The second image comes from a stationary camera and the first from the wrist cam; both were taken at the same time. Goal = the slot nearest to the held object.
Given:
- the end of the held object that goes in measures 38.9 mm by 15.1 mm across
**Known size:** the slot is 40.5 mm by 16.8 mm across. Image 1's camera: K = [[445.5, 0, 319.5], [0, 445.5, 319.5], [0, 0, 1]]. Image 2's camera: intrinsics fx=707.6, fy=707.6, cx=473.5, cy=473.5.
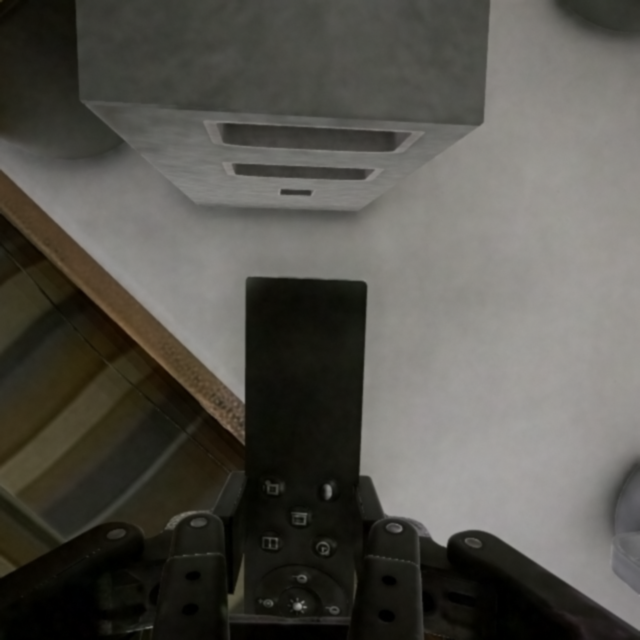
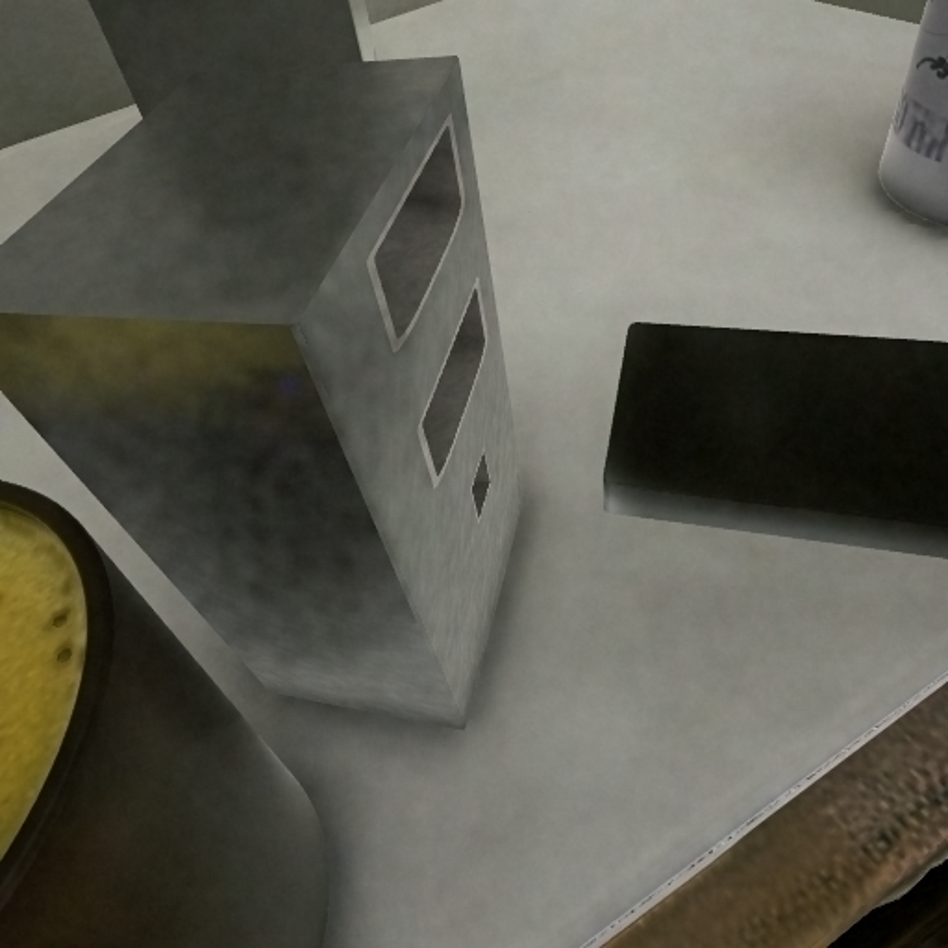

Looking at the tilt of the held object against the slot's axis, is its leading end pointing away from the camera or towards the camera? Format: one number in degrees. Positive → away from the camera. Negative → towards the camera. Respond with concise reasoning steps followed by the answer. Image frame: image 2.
Leading end at [615, 417]
50 mm back along its center line: [883, 445]
If it were straight, that would be at [885, 436]
The difference has a component of 1.5 px away from the camera
At about 1.53 px/mm, that's 1.5 / 1.53 = 1.0 mm
Its tail end leans asin(1.0 / 50) = 1° that way, so its leading end points towards the camera
So: -1
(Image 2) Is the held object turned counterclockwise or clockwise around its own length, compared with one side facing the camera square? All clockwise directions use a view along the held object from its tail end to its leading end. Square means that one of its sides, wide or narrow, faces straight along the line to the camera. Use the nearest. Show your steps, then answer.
Across its leading end, its midline runs from [601, 500] to [627, 342]
Square to the camera, that would run from [603, 509] to [627, 322]
So it's rolled about 33° clockwise
So: Clockwise
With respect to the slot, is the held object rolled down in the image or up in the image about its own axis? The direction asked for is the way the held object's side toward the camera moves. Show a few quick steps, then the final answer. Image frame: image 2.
Across its leading end, its midline runs from [601, 500] to [627, 342]
Matched to the slot, that would run from [602, 489] to [626, 354]
So it's rolled about 11° down in the image
So: Down
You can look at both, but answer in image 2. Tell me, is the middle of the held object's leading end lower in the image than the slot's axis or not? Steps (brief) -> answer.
Leading end at [615, 417], slot at [458, 380]
Gap along the axis ≈ 31.3 mm
Pushed straight in, it lands at [469, 406]
Its miss has a component of 25.2 px down in the image
Scale that way ≈ 4.78 px/mm
Offset = 25.2 / 4.78 = 5.3 mm
So: Yes
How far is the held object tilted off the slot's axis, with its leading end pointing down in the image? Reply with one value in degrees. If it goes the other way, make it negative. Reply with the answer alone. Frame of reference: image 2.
-2
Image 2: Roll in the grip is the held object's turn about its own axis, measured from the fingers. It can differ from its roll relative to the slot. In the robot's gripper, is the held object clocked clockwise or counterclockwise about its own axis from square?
Counterclockwise
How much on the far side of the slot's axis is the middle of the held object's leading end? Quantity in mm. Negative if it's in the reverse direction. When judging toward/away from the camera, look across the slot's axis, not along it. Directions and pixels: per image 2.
9.6
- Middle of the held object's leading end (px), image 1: [308, 277]
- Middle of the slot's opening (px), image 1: [302, 172]
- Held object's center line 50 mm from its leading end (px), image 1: [304, 422]
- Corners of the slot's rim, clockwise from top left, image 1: [230, 163], [375, 169], [363, 180], [235, 175]
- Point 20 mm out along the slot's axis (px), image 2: [555, 386]
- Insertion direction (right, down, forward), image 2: [-0.96, -0.09, 0.26]
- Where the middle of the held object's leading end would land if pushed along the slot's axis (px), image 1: [309, 180]
